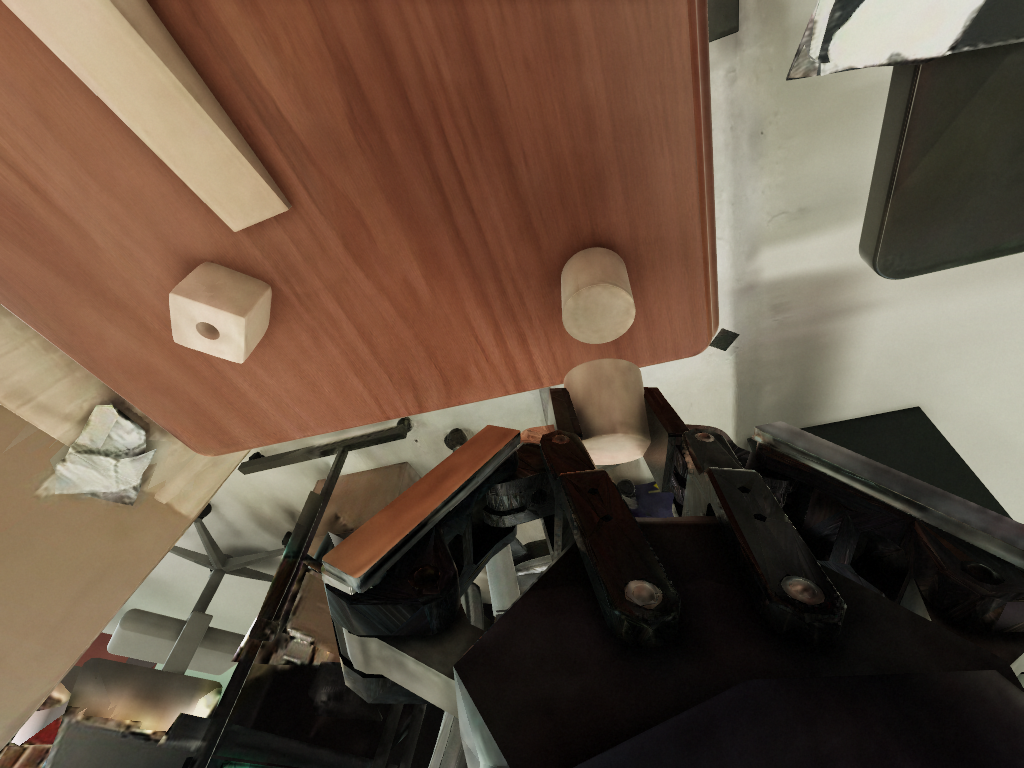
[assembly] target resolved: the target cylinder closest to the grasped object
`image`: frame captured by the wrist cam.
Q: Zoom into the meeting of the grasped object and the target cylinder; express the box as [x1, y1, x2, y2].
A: [500, 240, 790, 530]
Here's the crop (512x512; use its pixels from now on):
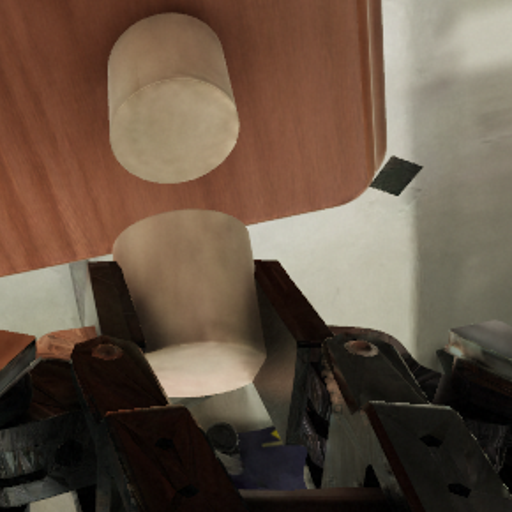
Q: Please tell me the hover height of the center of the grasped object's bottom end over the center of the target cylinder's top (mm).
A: 23.3 mm
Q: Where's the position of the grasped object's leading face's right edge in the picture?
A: x=249, y=235
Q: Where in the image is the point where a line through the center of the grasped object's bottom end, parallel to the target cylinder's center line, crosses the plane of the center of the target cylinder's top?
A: x=170, y=177
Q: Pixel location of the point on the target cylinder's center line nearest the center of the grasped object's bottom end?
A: x=183, y=200
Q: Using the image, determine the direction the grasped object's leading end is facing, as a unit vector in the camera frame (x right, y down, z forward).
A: [-0.01, -0.86, 0.50]
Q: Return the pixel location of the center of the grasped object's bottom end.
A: x=179, y=244
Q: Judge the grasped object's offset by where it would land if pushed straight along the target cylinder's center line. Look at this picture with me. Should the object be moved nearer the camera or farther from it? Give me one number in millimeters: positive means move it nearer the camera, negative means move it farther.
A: +12.1 mm
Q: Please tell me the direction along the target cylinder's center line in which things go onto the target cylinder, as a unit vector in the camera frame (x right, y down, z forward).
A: [0.05, -0.69, 0.72]
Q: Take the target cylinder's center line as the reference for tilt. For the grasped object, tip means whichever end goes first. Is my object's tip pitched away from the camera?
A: No.
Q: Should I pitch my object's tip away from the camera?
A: Yes.
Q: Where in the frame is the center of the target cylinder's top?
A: x=173, y=134
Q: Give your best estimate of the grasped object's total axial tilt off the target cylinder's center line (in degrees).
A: 17 deg
